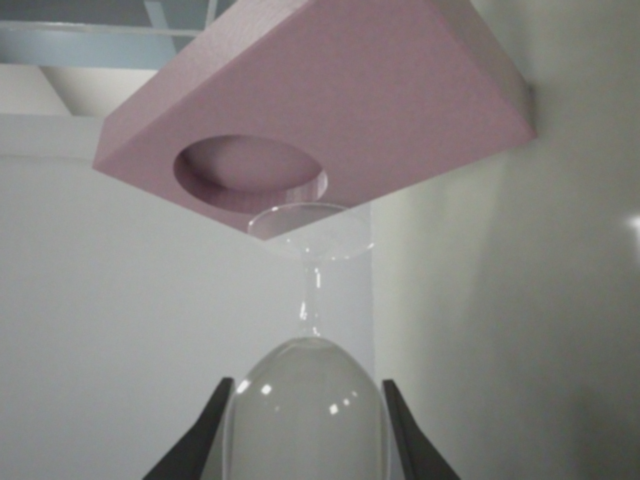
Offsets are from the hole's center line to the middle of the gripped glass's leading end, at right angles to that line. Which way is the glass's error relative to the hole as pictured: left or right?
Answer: Right
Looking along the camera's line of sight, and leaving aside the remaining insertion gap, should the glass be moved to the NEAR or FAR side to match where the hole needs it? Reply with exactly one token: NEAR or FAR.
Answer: NEAR
